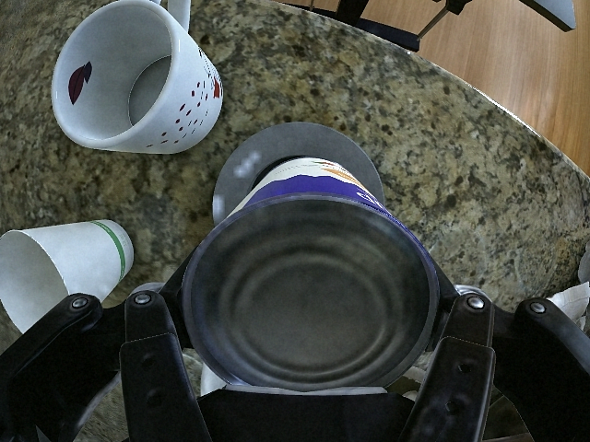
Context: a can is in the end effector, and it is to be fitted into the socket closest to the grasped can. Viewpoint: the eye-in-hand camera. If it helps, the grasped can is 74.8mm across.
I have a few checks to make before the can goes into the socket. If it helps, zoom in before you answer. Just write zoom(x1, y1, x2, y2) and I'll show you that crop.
zoom(130, 70, 450, 390)
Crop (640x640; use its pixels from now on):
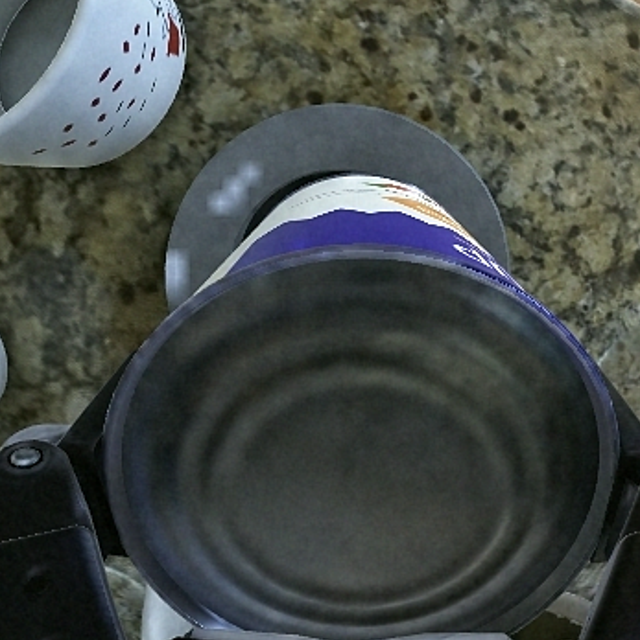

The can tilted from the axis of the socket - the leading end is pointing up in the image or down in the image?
Up

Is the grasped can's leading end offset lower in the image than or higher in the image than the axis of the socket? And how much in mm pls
0 mm

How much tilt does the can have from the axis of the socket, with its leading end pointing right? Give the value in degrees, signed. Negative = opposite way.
4

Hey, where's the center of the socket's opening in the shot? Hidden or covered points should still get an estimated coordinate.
(339, 281)

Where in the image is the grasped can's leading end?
(359, 293)

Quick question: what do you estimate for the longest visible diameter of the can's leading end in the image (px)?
237 px

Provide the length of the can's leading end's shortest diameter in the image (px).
227 px

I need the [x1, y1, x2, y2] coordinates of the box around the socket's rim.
[228, 169, 449, 387]

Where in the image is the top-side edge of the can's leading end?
(359, 172)

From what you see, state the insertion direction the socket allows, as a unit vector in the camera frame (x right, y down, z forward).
[-0.02, -0.19, 0.98]

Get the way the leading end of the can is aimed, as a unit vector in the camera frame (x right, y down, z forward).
[0.04, -0.29, 0.96]

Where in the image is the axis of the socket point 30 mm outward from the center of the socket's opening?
(343, 296)

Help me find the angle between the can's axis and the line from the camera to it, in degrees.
16°

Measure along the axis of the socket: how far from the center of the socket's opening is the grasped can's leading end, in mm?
Hard to tell when looking along the axis: about 10 to 32 mm. A side view would settle it.

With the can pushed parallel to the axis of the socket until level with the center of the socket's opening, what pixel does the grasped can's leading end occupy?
(353, 280)
